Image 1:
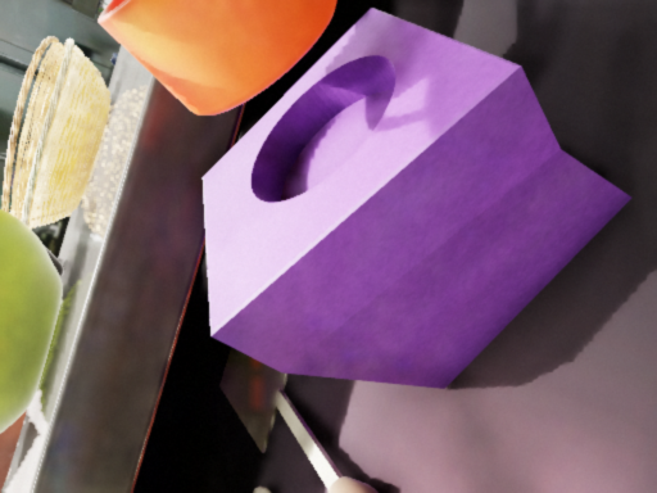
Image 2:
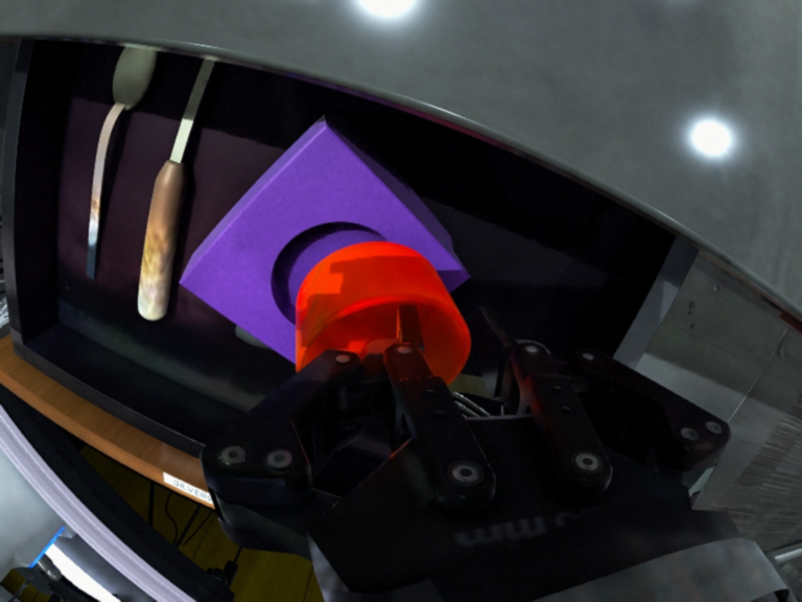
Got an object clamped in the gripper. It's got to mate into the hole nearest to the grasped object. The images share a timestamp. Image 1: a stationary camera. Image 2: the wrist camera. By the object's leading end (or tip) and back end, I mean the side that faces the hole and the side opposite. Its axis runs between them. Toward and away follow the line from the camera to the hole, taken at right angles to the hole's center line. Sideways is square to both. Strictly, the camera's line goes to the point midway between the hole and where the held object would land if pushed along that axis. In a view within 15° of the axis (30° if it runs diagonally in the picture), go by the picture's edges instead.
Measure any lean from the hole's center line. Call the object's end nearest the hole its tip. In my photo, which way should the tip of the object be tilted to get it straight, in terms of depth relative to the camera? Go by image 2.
Away from the camera

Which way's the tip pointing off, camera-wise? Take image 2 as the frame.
Toward the camera.

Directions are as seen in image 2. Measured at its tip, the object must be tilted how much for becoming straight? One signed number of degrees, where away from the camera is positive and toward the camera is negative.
+7°

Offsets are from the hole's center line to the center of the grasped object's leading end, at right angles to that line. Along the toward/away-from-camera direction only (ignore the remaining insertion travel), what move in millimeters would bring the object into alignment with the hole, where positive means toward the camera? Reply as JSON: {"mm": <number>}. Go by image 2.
{"mm": -5}

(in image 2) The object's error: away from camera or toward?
Toward the camera.

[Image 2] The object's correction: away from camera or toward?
Away from the camera.

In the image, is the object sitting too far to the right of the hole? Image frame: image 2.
Yes
